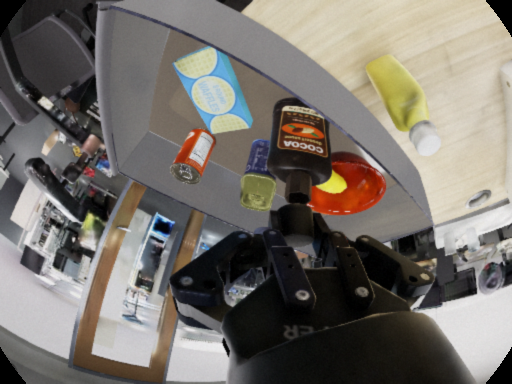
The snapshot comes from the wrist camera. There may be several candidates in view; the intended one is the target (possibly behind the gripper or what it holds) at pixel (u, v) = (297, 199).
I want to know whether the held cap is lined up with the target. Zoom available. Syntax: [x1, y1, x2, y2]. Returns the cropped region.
[240, 170, 340, 270]
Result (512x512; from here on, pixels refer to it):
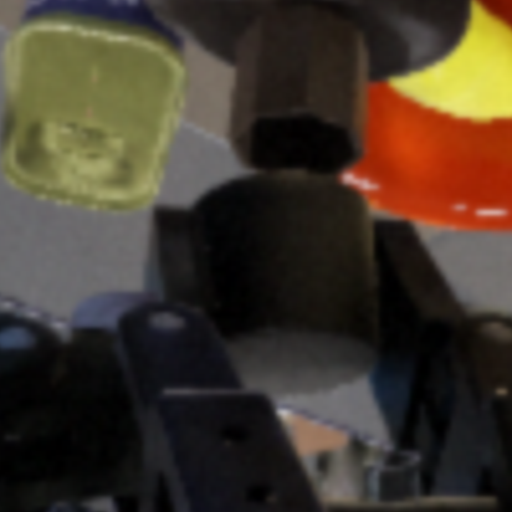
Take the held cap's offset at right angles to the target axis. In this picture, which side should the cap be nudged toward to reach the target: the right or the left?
It should be nudged toward the right.
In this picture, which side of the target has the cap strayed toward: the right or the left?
It has strayed toward the left.
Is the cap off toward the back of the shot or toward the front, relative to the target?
Toward the front
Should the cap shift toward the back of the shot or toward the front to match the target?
Toward the back
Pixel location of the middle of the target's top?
(296, 148)
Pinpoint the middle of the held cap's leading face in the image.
(278, 217)
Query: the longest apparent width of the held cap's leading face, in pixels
183 px
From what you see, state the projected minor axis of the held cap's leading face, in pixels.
90 px
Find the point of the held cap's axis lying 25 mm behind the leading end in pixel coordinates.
(283, 360)
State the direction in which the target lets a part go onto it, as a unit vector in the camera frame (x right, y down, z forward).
[0.17, -0.82, 0.54]
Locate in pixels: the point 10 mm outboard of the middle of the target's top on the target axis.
(292, 196)
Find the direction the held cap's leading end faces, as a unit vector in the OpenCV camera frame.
[0.06, -0.82, 0.57]
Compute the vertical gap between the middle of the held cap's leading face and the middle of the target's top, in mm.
19 mm
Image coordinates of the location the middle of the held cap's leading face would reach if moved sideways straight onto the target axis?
(288, 243)
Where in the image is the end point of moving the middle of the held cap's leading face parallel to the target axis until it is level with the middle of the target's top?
(286, 119)
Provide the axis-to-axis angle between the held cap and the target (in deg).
6.6°
